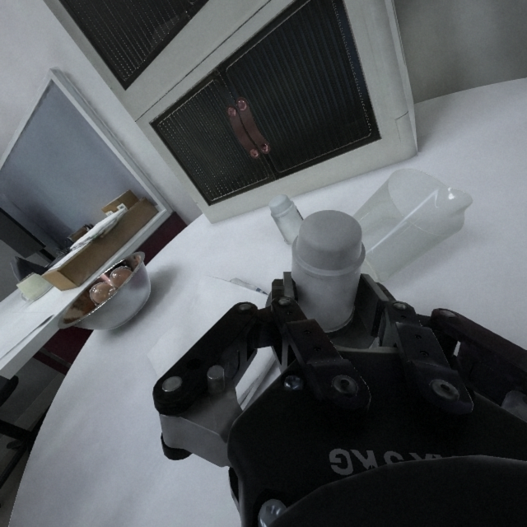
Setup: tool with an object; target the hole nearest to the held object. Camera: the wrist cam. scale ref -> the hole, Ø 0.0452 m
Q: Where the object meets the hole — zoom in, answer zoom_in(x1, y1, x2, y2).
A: zoom_in(240, 180, 430, 370)
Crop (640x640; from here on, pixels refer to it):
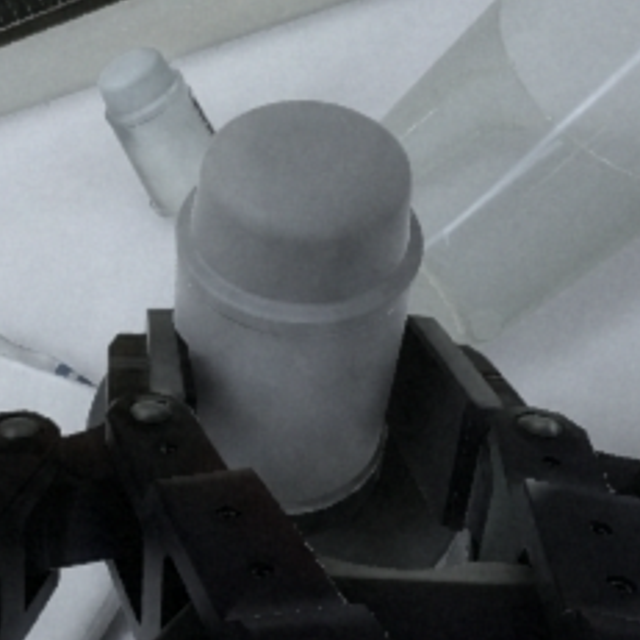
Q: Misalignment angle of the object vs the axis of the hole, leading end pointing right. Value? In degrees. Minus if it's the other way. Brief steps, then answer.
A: Leading end at (271, 416)
50 mm back along its center line: (297, 246)
If it were straight, that would be at (277, 251)
The difference has a component of 19.2 px right
At about 6.42 px/mm, that's 19.2 / 6.42 = 3.0 mm
Its rear end leans asin(3.0 / 50) = 3° that way, so its leading end points left
=> -3
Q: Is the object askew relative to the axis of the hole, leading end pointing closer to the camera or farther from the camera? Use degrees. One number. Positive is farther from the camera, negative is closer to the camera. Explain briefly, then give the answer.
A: If it were straight, the object would be seen about 31° from end-on
It's seen about 33° from end-on
Its rear end leans 33 - 31 = 2° farther from the camera, so its leading end points closer to the camera
=> -2
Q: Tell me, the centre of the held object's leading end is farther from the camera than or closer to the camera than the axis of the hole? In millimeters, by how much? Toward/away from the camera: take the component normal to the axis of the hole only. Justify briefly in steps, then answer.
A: Leading end at (271, 416), hole at (269, 436)
Gap along the axis ≈ 6.2 mm
Pushed straight in, it lands at (271, 432)
Its miss has a component of 4.2 px farther from the camera
Scale that way ≈ 4.22 px/mm
Offset = 4.2 / 4.22 = 1.0 mm
=> 1.0 mm farther
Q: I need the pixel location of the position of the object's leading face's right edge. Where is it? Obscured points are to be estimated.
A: (384, 427)
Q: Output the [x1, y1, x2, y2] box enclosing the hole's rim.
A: [161, 347, 383, 539]
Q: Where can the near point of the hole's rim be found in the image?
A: (265, 539)
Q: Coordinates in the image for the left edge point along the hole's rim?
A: (160, 428)
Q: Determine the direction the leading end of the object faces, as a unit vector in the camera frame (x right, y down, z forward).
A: [0.08, 0.66, 0.75]
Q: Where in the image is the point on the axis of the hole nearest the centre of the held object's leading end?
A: (269, 420)
